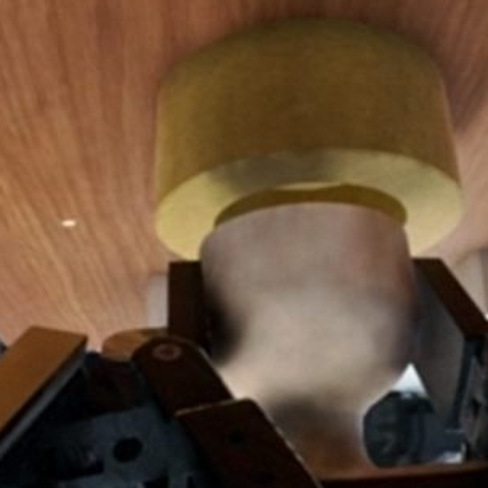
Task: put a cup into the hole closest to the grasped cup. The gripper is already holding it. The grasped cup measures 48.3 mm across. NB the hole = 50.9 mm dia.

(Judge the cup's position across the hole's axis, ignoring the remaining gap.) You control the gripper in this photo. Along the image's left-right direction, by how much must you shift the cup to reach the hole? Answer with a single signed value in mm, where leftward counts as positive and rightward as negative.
-2.0 mm

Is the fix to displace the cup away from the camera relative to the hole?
Yes
